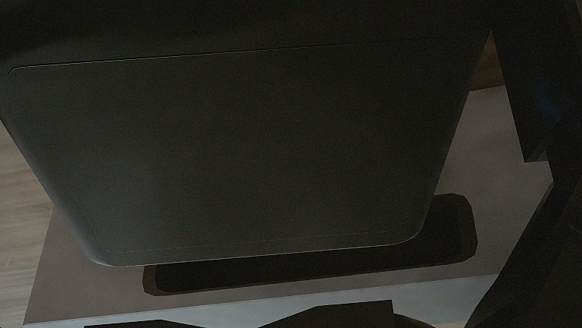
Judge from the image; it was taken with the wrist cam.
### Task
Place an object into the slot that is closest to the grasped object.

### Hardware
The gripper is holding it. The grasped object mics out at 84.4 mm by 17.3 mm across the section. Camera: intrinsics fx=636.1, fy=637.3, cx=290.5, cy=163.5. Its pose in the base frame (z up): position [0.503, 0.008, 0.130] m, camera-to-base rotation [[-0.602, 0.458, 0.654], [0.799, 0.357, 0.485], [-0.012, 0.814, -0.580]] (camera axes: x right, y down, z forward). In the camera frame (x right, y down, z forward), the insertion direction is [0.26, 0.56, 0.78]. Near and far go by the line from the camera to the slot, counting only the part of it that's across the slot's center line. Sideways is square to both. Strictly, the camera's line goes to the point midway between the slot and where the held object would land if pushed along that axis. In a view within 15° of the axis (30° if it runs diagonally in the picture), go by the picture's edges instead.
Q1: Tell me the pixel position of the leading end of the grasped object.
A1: (256, 232)
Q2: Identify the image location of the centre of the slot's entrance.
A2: (300, 246)
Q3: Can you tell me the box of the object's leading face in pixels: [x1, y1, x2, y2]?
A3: [107, 197, 404, 270]
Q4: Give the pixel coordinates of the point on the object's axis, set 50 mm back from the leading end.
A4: (242, 114)
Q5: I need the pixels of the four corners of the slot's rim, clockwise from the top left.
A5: (161, 234), (454, 195), (465, 259), (152, 294)
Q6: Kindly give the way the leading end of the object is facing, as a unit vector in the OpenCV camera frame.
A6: [0.01, 0.55, 0.83]
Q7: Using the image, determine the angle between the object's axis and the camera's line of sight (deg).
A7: 28°
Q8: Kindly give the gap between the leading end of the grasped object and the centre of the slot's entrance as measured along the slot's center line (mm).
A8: 13 mm
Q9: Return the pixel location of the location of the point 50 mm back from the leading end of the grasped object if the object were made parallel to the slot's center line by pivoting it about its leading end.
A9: (179, 113)
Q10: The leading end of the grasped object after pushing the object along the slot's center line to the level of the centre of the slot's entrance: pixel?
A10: (270, 255)
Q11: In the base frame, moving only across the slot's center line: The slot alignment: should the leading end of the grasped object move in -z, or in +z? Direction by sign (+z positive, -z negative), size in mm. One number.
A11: -2
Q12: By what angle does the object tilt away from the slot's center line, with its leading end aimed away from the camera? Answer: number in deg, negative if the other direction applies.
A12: +9
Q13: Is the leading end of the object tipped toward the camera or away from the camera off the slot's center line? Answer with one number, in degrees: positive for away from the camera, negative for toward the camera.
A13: +9
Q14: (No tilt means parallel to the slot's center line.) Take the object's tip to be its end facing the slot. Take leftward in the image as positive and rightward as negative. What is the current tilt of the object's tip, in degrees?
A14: 12°
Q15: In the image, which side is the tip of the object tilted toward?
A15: Left
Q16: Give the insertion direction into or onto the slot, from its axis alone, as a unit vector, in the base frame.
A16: [0.61, 0.79, 0.00]
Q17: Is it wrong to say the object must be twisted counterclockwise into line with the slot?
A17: Yes
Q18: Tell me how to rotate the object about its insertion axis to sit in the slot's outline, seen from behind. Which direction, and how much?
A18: Clockwise, 5 degrees
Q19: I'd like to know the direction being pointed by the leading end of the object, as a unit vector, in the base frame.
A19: [0.79, 0.61, -0.03]
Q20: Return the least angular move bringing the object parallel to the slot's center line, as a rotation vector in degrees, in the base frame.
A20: [1, -1, 15]
